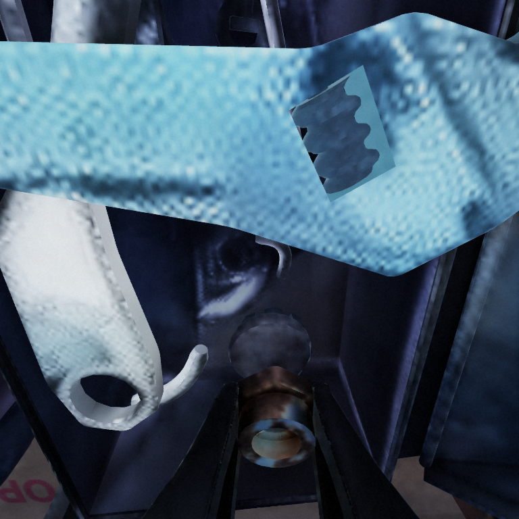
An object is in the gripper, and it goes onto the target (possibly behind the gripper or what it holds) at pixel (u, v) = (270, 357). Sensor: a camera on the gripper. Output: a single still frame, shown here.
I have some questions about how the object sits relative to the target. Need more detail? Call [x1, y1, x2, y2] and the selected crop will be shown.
[190, 250, 400, 460]
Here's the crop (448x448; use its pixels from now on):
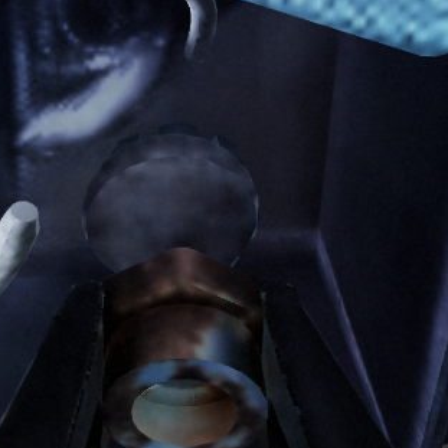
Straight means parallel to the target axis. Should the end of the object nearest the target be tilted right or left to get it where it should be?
left
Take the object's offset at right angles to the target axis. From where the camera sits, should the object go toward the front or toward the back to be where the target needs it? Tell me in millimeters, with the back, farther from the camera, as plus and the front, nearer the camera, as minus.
-2 mm
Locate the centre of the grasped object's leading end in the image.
(181, 310)
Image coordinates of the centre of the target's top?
(171, 228)
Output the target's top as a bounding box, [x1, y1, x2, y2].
[86, 160, 255, 289]
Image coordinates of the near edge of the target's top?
(163, 159)
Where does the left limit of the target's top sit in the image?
(85, 239)
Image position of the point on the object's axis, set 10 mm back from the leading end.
(183, 371)
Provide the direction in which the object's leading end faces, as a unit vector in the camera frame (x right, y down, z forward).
[0.02, -0.43, 0.90]
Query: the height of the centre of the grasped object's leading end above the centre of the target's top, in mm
15
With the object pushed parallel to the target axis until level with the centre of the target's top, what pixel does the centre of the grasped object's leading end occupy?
(172, 237)
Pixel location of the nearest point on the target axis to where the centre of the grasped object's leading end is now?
(180, 301)
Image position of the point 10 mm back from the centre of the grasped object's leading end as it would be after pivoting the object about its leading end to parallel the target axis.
(188, 371)
